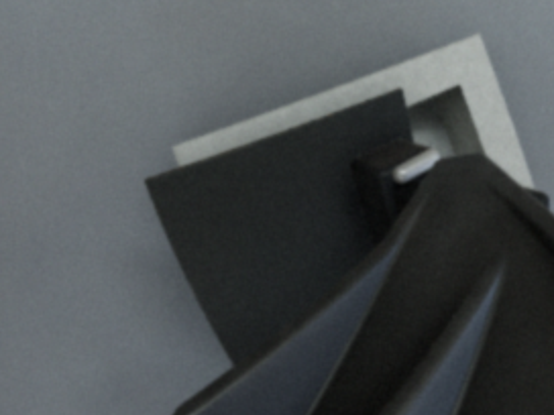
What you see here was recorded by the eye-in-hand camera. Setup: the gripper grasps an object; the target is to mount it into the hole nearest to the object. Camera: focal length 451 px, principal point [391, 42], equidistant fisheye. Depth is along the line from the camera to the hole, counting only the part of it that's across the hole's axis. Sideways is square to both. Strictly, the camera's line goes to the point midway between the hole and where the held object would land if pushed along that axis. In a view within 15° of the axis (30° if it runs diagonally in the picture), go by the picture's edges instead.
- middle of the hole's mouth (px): [400, 215]
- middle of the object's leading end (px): [314, 234]
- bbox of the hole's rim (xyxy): [251, 84, 516, 348]
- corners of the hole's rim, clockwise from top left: [251, 170], [459, 84], [516, 242], [334, 348]
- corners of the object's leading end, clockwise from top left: [143, 178], [399, 87], [437, 261], [234, 367]
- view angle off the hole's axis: 26°
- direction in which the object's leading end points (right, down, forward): [-0.55, 0.00, 0.83]
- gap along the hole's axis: 11.3 mm
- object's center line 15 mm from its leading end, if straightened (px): [329, 247]
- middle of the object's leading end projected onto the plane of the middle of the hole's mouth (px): [305, 226]
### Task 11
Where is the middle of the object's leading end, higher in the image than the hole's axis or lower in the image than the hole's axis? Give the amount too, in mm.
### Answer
lower, 16.7 mm
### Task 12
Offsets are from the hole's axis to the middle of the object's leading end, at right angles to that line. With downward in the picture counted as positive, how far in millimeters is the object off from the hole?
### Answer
+16.7 mm
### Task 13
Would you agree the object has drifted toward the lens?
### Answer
Yes
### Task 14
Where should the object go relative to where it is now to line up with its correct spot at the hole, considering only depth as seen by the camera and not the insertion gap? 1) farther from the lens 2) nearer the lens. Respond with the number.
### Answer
1
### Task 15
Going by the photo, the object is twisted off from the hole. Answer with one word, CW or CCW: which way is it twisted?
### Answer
CW
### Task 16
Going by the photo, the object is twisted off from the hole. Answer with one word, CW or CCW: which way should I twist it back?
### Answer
CCW
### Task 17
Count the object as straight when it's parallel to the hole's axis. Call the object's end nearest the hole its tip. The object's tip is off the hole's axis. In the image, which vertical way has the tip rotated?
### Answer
Up
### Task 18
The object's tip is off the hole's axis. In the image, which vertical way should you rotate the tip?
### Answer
Down
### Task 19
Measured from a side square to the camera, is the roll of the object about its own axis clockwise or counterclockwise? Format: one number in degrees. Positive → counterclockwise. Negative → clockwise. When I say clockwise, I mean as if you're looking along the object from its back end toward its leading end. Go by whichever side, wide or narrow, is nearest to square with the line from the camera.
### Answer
-27
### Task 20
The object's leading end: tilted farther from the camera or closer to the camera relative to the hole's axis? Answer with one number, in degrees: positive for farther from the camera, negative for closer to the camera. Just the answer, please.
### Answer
-15
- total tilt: 15°
